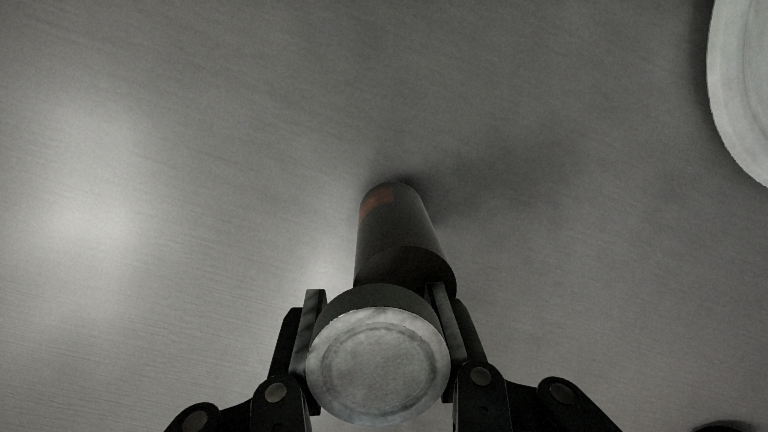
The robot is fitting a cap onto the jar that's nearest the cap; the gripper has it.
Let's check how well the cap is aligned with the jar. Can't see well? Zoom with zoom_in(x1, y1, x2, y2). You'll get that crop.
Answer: zoom_in(260, 180, 510, 430)
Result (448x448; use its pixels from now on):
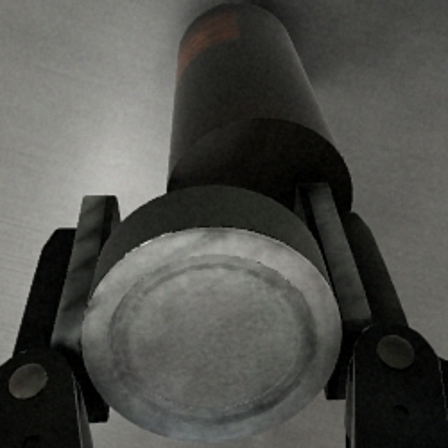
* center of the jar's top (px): [259, 202]
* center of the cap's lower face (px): [210, 288]
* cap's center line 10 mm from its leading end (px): [212, 330]
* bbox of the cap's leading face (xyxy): [94, 186, 325, 379]
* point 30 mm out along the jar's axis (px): [277, 306]
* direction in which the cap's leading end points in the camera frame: [-0.04, -0.31, 0.95]
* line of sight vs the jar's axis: 35°
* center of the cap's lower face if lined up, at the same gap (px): [274, 285]
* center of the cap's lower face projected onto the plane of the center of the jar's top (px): [208, 204]
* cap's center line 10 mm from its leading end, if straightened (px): [212, 333]
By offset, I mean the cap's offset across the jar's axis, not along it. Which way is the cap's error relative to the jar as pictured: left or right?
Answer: Left
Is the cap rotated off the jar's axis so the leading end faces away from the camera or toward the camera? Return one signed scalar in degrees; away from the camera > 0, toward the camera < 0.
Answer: +3
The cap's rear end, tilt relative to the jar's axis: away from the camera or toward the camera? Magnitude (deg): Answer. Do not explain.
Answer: toward, 3°
